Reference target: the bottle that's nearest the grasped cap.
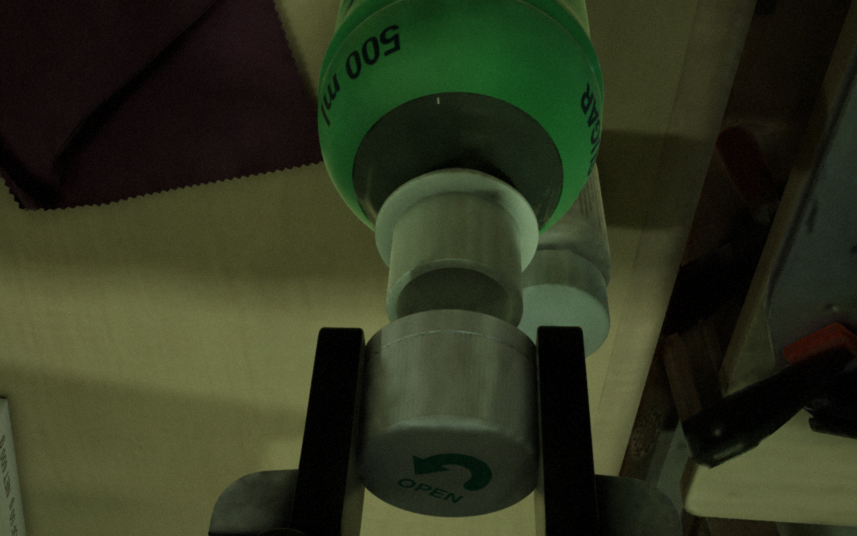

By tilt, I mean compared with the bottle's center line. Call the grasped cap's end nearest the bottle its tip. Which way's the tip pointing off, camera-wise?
Toward the camera.

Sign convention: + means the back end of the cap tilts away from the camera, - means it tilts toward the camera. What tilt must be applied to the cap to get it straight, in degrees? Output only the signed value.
-4

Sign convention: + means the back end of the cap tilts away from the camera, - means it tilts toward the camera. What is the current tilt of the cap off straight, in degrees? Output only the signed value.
+4

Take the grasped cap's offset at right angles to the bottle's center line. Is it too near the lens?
Yes

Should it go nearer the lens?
No
